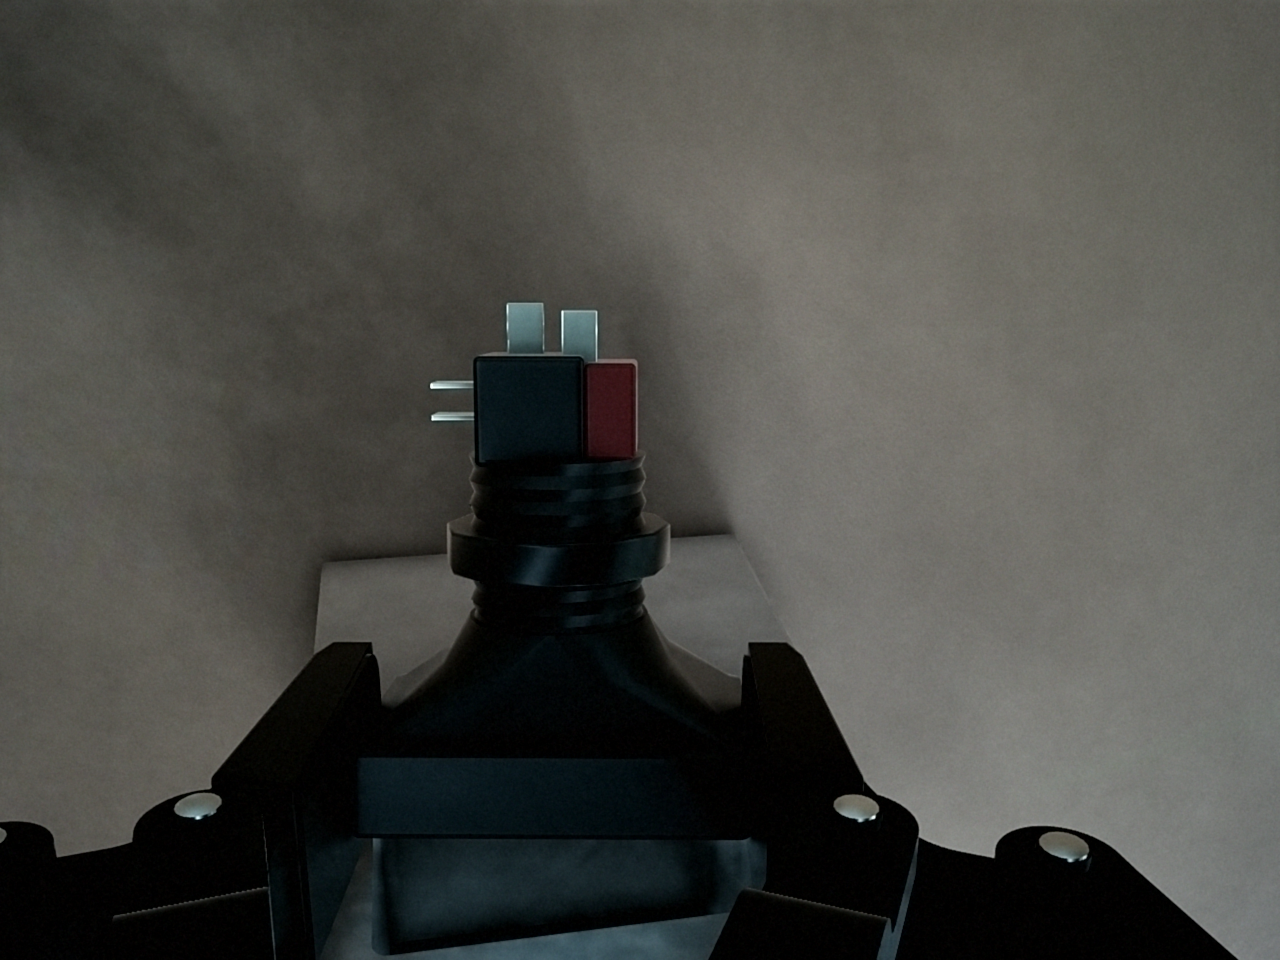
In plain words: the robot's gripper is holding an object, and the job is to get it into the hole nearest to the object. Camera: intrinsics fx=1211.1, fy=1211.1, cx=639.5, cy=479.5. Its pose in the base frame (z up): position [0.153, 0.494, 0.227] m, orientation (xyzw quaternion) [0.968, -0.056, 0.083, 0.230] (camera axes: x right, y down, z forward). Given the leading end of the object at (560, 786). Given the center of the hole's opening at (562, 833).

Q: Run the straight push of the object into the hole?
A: Not yet. Swing the object's back end 18° toward the viewer, pivoting on its leading end. Roll it 11° anticlockwise, as seen from its back end. Then guide it straight in.
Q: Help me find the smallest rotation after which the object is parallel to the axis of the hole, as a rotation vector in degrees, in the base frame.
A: [18, -2, 2]
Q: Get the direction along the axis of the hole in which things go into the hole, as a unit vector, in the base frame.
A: [-0.10, -1.00, 0.00]
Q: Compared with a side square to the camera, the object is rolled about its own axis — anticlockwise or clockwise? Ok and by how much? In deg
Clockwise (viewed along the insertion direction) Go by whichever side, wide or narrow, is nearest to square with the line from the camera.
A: clockwise, 5°
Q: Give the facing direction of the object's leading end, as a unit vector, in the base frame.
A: [-0.13, -0.94, 0.31]
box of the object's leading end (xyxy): [342, 741, 757, 843]
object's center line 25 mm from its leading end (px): (559, 606)
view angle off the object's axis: 68°
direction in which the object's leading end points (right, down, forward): [0.00, 0.99, 0.14]
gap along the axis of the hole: 8.6 mm
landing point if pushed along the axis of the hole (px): (561, 835)
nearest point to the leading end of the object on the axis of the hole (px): (561, 784)
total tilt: 18°
